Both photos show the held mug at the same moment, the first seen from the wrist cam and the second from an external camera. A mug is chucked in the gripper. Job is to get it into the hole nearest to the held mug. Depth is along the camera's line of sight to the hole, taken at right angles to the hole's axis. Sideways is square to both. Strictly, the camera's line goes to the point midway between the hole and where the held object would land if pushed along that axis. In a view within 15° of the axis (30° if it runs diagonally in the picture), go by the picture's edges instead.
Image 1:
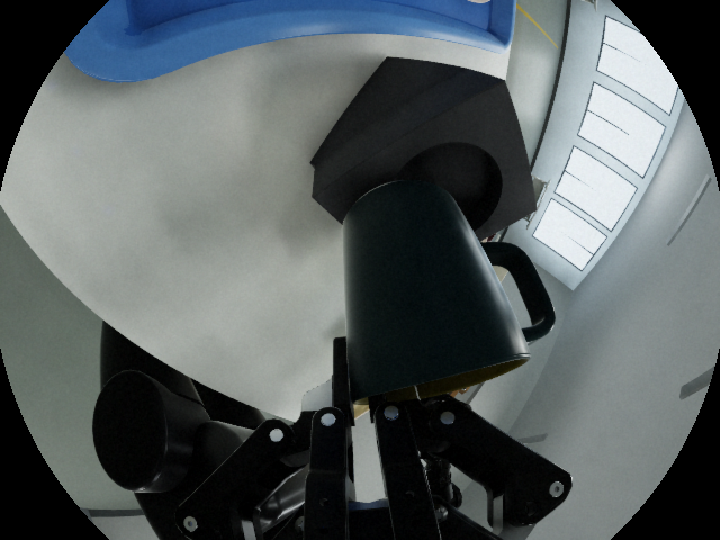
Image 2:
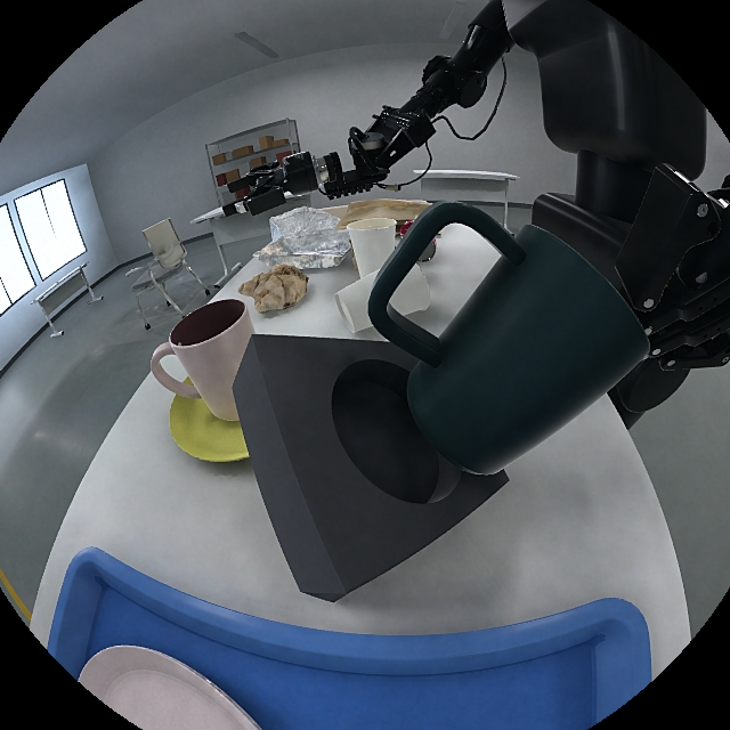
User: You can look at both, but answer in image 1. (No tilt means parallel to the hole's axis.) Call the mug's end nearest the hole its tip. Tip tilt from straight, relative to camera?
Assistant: 5° toward the camera.
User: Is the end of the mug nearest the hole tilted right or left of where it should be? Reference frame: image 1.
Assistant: right
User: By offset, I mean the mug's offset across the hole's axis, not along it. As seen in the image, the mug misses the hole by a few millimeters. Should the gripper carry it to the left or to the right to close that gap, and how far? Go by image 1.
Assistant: To the right, 35.0 mm
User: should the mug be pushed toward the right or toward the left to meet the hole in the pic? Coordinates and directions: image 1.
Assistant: toward the right
